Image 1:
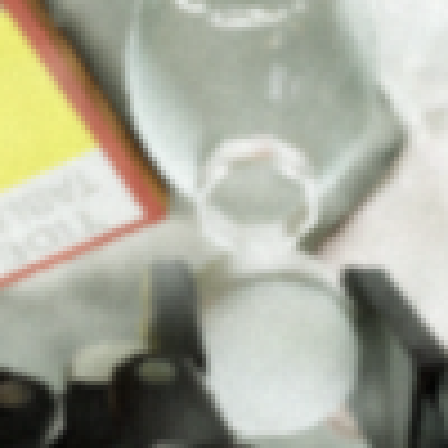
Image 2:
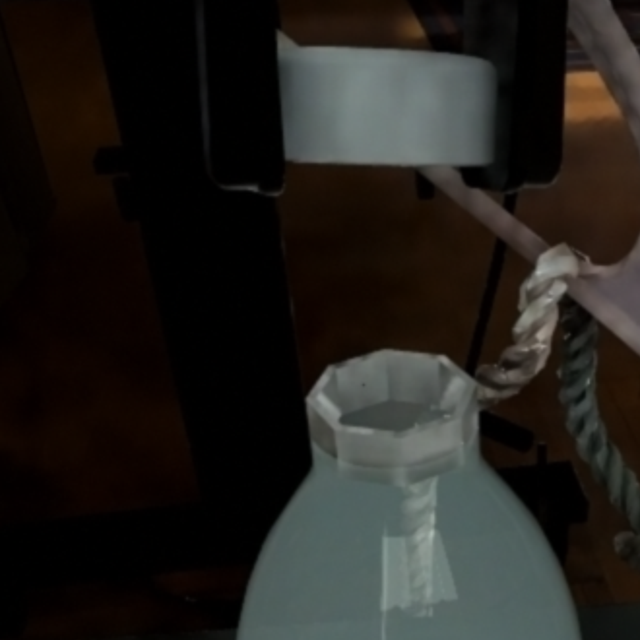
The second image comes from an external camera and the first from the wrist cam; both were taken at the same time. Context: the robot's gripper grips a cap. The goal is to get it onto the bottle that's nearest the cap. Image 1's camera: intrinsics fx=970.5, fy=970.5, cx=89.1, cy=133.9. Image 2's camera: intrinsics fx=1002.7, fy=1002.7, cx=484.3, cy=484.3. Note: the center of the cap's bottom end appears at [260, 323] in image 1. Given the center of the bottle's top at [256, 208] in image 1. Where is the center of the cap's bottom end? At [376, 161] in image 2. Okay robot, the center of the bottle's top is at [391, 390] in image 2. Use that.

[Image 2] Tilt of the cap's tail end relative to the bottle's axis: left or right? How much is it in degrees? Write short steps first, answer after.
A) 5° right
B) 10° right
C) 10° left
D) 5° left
Leading end at [376, 161]
10 mm back along its center line: [375, 74]
If it were straight, that would be at [369, 77]
The difference has a component of 6.5 px right
At about 8.41 px/mm, that's 6.5 / 8.41 = 0.8 mm
Its tail end leans asin(0.8 / 10) = 5° that way, so its leading end points left
Answer: A

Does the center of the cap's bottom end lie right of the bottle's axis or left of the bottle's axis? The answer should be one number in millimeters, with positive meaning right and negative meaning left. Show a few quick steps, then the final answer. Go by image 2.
Leading end at [376, 161], bottle at [391, 390]
Gap along the axis ≈ 33.3 mm
Pushed straight on, it lands at [394, 391]
Its miss has a component of 2.4 px right
Scale that way ≈ 6.97 px/mm
Offset = 2.4 / 6.97 = 0.3 mm
Answer: 0.3

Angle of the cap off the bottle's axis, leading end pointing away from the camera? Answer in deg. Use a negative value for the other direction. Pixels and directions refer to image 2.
-17
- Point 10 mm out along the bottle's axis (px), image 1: [256, 239]
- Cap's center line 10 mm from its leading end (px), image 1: [271, 351]
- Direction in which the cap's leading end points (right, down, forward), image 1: [-0.01, -0.26, 0.96]
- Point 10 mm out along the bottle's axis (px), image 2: [386, 328]
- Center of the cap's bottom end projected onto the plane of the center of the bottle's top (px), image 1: [257, 210]

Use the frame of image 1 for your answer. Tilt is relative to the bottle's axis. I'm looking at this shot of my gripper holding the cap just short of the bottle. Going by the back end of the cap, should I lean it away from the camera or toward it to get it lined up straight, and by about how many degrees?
Away from the camera, 15°
